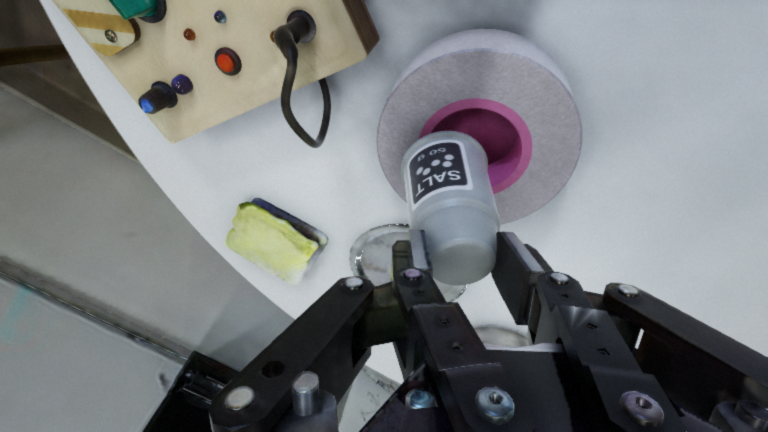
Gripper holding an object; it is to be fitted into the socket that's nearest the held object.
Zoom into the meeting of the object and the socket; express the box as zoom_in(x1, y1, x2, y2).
zoom_in(340, 40, 580, 280)
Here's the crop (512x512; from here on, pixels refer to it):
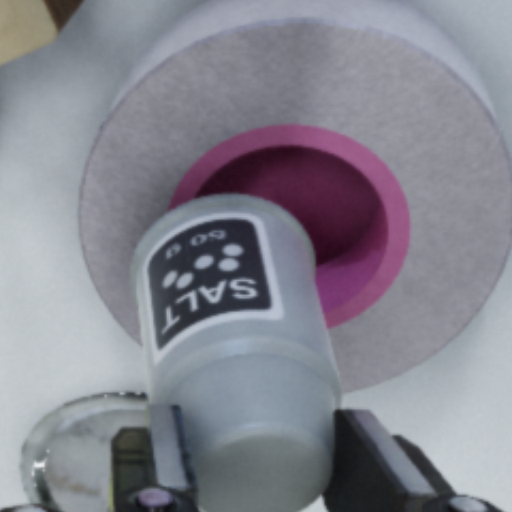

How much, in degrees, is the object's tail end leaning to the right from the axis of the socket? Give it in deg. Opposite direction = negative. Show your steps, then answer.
Leading end at (220, 271)
50 mm back along its center line: (245, 407)
If it were straight, that would be at (197, 399)
The difference has a component of 48.2 px to the right
At about 4.85 px/mm, that's 48.2 / 4.85 = 9.9 mm
Its tail end leans asin(9.9 / 50) = 11° that way, so its leading end points to the left
Answer: +11

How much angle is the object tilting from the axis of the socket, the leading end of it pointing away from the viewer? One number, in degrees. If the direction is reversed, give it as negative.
-2

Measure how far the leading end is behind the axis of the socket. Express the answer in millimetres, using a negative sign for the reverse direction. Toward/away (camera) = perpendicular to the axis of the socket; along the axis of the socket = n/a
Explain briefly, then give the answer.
Leading end at (220, 271), socket at (283, 239)
Gap along the axis ≈ 5.3 mm
Pushed straight in, it lands at (222, 260)
Its miss has a component of 27.9 px away from the viewer
Scale that way ≈ 3.44 px/mm
Offset = 27.9 / 3.44 = 8.1 mm
Answer: +8.1
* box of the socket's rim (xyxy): [185, 145, 388, 320]
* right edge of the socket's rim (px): (386, 249)
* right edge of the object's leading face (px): (311, 271)
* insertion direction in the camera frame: [0.21, -0.62, 0.75]
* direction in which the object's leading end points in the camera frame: [0.01, -0.66, 0.75]
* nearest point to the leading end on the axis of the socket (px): (282, 250)
